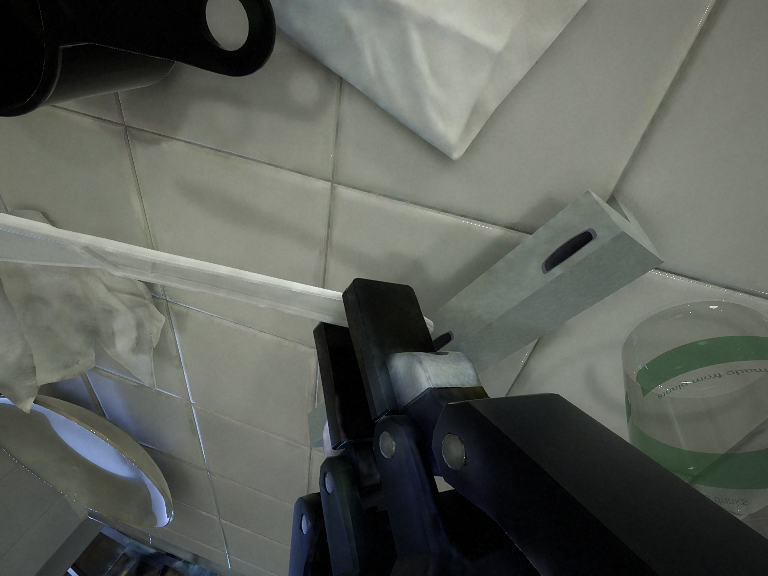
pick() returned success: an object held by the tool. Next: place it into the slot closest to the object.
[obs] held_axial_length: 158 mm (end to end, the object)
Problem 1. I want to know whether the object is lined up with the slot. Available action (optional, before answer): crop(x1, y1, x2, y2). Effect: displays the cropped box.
crop(280, 220, 530, 470)
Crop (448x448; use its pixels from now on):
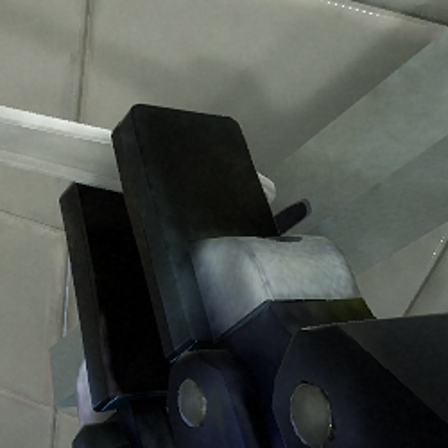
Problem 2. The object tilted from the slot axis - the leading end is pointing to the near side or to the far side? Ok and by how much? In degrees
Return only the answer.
Near side, 8°
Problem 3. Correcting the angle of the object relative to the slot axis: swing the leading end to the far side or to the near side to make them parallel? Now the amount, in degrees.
Far side, 8°
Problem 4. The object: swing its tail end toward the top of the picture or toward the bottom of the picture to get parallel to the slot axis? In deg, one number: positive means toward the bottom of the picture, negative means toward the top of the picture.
0
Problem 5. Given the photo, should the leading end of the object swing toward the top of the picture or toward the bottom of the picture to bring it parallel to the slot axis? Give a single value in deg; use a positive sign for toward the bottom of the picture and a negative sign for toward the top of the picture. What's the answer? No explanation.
0
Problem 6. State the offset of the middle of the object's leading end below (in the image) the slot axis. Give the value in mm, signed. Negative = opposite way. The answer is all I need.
-5.0
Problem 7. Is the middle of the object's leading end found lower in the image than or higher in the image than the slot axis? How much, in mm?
Higher, 5.0 mm
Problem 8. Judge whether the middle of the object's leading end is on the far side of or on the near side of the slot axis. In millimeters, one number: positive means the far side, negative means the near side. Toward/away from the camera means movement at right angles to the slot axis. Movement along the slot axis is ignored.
-5.4
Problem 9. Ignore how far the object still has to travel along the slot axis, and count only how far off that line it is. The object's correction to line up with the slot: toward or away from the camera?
Away
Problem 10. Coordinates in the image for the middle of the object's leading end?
(272,196)
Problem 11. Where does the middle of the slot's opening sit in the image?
(279,224)
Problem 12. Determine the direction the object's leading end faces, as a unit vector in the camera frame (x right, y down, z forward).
[0.85, 0.23, 0.48]
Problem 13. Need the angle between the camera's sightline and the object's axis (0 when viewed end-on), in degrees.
53°
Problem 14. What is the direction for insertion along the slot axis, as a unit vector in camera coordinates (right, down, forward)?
[0.78, 0.22, 0.59]
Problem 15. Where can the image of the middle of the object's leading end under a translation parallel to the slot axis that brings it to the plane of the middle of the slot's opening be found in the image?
(304,203)
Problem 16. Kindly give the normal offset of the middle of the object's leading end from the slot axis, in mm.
7.4 mm
